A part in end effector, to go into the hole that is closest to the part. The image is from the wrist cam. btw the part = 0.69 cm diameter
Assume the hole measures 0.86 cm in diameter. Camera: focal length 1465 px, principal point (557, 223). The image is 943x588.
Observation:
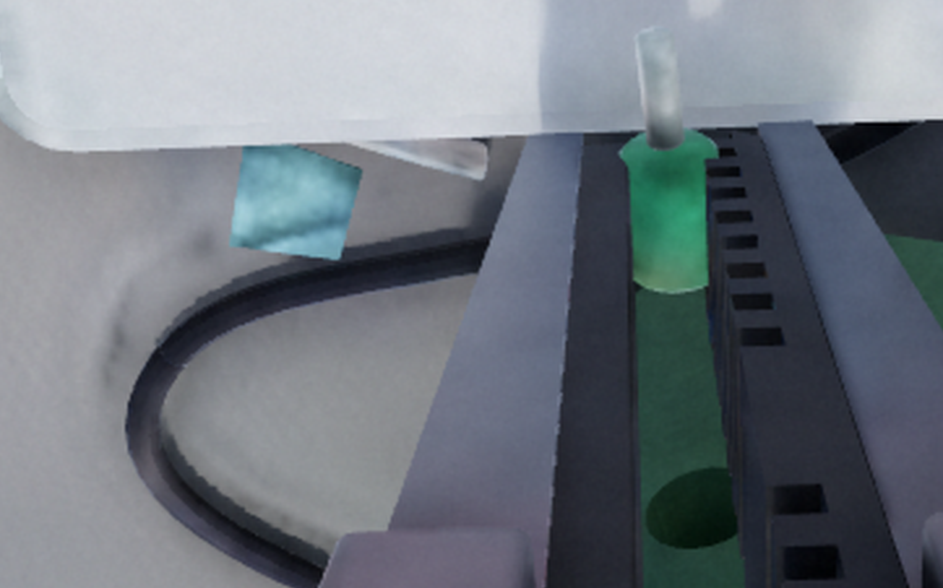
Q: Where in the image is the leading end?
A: (679, 270)
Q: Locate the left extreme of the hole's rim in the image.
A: (645, 524)
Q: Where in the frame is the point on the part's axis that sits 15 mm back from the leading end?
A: (656, 56)
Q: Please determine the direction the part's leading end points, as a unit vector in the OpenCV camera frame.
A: [0.13, 0.88, 0.45]
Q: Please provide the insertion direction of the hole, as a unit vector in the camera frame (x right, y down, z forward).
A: [0.30, 0.84, 0.45]
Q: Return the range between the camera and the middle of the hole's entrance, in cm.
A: 10.7 cm
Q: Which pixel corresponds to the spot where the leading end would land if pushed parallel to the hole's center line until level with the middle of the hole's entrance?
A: (749, 495)
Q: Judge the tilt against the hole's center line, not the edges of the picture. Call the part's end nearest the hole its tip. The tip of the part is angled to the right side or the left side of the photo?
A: It is angled to the left side.
